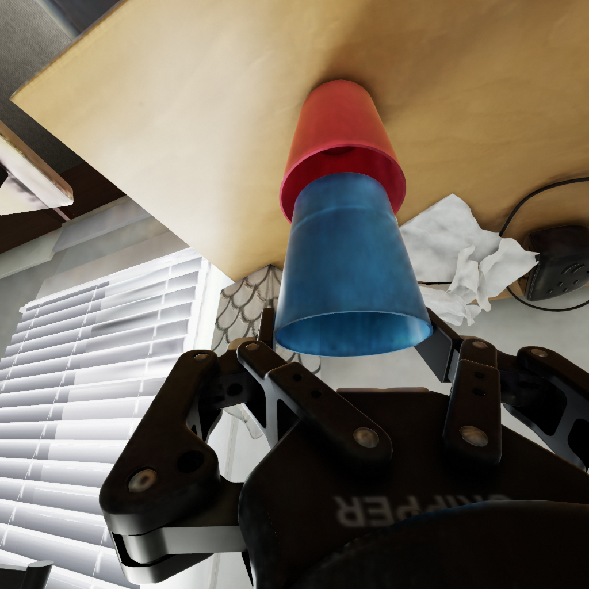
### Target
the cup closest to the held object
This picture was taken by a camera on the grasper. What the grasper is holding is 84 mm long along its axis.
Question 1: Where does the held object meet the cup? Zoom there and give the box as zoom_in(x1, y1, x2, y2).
zoom_in(190, 50, 530, 390)
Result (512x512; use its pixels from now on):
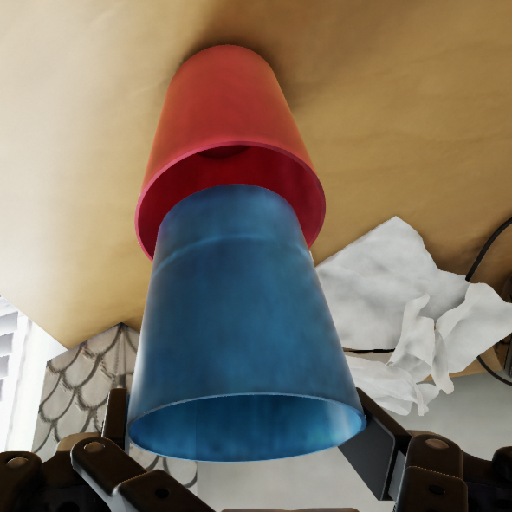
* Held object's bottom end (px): x=226, y=237
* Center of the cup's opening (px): x=227, y=227
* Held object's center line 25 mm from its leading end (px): x=230, y=288
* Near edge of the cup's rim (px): x=223, y=145
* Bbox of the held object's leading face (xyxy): [157, 182, 298, 279]
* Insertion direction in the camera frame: [0.04, -0.88, 0.48]
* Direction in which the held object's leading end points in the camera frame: [0.01, -0.91, 0.42]
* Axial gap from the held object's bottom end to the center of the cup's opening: 4.8 mm
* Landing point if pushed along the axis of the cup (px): x=226, y=229
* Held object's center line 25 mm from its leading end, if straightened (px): x=229, y=285
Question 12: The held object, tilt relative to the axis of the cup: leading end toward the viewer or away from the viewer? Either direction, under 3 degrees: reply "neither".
Toward
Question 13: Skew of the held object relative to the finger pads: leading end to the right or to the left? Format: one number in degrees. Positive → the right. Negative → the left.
+1
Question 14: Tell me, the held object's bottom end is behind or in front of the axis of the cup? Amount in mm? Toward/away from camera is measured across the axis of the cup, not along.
1.0 mm behind
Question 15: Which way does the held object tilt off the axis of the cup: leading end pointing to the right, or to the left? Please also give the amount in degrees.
1 degree left
